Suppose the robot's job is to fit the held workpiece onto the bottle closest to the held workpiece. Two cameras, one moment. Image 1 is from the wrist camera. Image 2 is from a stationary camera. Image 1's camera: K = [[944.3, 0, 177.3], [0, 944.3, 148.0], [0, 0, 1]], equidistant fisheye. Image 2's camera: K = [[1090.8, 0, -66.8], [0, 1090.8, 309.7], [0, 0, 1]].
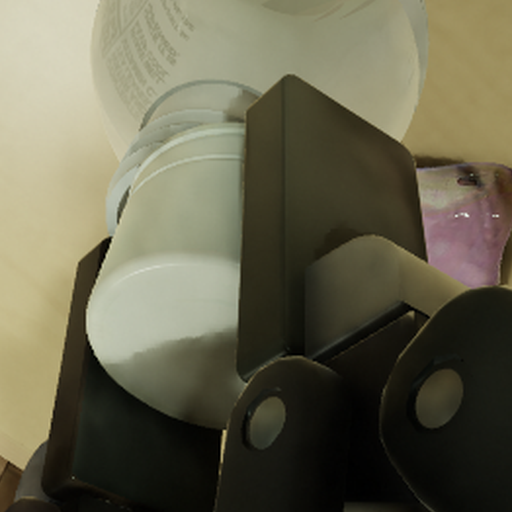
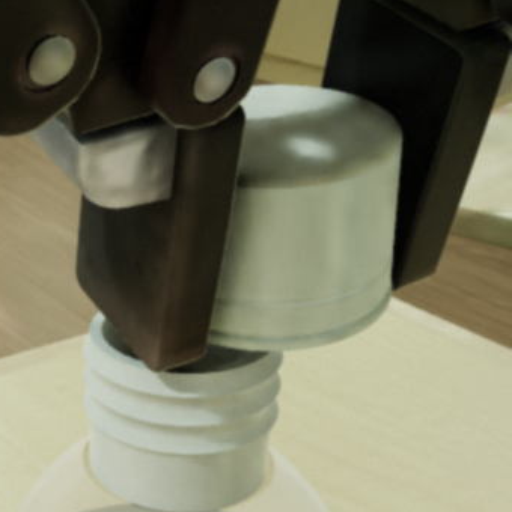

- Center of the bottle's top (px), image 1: [191, 231]
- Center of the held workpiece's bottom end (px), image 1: [249, 220]
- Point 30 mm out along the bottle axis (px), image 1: [134, 380]
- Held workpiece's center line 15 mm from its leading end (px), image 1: [227, 303]
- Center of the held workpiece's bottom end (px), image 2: [262, 287]
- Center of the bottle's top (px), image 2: [181, 329]
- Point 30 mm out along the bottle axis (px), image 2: [189, 114]
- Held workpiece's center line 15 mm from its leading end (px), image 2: [266, 186]
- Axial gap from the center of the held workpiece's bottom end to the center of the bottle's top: 4.9 mm
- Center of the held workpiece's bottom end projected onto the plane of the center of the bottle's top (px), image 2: [260, 319]
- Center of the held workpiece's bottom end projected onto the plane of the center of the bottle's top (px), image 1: [255, 199]
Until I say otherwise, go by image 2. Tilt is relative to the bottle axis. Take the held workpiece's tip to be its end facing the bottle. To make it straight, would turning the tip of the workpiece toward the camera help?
Yes
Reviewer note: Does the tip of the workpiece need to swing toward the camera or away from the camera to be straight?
The tip needs to swing 6° toward the camera.
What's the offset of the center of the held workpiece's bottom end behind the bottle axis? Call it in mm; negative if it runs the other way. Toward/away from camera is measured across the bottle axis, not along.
4.4
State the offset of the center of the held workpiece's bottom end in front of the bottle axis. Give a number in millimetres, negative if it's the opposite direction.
-4.4
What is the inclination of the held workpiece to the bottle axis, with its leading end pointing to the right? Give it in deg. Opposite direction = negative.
2
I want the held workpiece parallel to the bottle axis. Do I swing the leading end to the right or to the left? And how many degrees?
2° left
